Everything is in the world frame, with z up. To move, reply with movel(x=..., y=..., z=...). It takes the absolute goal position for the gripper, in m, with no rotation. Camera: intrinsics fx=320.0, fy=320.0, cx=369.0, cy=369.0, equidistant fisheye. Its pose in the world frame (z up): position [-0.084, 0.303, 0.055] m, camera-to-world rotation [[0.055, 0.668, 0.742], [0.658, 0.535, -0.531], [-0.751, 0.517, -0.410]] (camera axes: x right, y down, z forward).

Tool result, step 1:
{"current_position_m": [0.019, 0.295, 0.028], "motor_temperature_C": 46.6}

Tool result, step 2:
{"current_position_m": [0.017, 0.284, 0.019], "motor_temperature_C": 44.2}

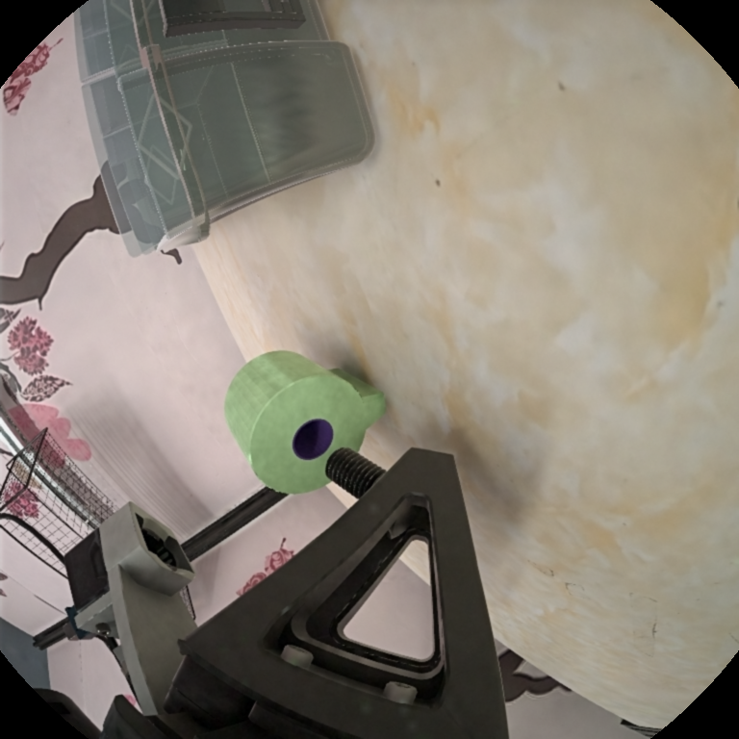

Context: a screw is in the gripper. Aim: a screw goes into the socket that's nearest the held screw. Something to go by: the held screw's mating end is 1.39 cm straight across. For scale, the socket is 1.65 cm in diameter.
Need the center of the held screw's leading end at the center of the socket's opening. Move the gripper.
movel(x=0.016, y=0.271, z=0.020)
